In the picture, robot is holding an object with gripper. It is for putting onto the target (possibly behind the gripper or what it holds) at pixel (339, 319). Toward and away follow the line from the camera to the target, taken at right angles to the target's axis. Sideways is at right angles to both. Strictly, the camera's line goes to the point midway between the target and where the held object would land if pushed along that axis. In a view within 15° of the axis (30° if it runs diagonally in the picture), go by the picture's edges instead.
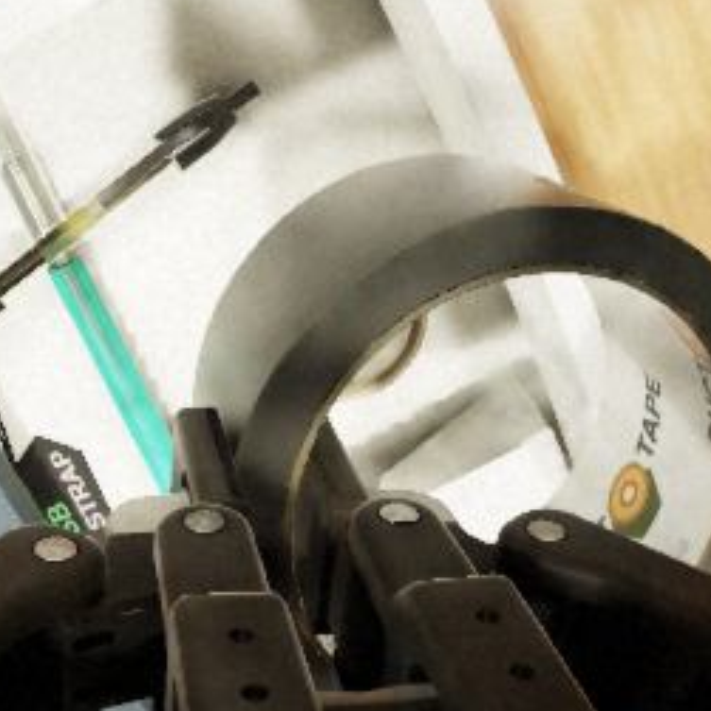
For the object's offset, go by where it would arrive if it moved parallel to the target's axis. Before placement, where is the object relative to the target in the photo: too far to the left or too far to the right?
It's too far to the right.

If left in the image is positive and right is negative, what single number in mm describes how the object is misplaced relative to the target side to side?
-12.5 mm

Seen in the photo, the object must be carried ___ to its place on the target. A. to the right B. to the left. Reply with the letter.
B

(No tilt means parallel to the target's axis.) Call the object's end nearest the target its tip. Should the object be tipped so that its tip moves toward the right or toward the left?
Its tip should move toward the right.

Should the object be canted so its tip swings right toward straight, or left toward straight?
Right

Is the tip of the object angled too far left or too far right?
Too far left

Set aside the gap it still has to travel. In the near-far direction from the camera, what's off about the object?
It's too near the camera.

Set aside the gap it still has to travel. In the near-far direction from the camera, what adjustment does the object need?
Move it farther from the camera.
